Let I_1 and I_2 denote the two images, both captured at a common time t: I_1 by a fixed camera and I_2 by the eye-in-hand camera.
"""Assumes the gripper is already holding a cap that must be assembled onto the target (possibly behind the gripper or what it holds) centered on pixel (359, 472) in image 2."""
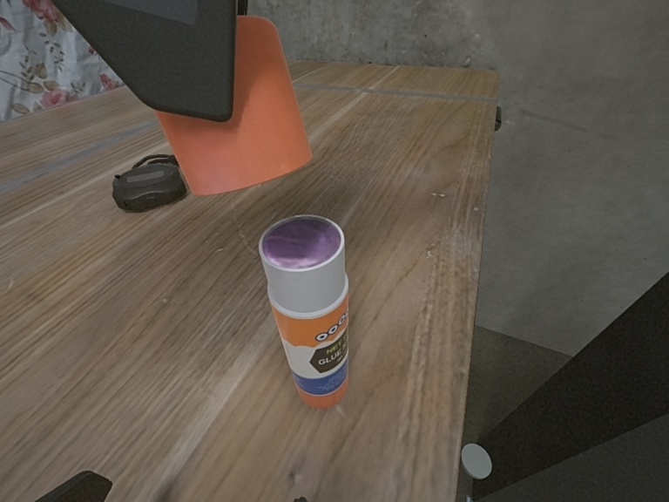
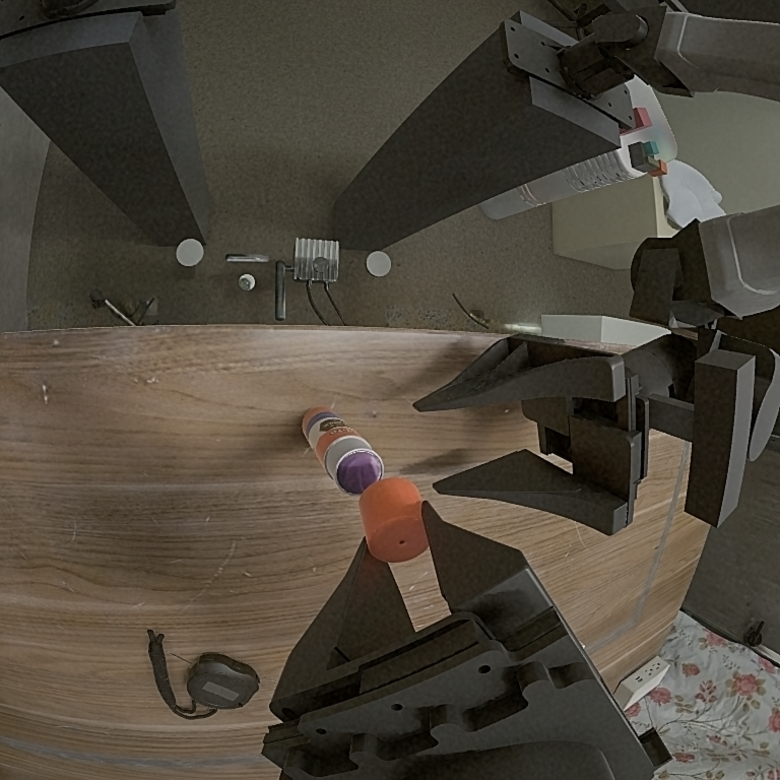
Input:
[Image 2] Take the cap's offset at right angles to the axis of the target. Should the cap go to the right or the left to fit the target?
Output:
It should go to the left.
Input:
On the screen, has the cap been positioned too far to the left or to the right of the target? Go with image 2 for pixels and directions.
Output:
It has been positioned too far to the right.
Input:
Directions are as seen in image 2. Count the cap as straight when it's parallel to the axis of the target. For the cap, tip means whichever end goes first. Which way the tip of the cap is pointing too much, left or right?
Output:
It points too much to the right.
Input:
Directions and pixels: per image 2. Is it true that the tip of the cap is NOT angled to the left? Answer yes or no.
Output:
yes
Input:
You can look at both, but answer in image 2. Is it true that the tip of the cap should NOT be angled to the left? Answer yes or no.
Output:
no
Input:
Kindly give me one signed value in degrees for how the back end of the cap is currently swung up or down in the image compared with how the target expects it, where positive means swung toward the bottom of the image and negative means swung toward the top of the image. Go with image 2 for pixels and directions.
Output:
+16°
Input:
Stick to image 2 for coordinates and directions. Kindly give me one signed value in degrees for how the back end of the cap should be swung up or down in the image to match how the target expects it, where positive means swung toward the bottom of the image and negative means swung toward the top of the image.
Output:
-16°
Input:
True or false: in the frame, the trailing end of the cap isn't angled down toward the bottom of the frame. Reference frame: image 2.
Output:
False
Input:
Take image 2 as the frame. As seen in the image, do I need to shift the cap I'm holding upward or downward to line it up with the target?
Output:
upward
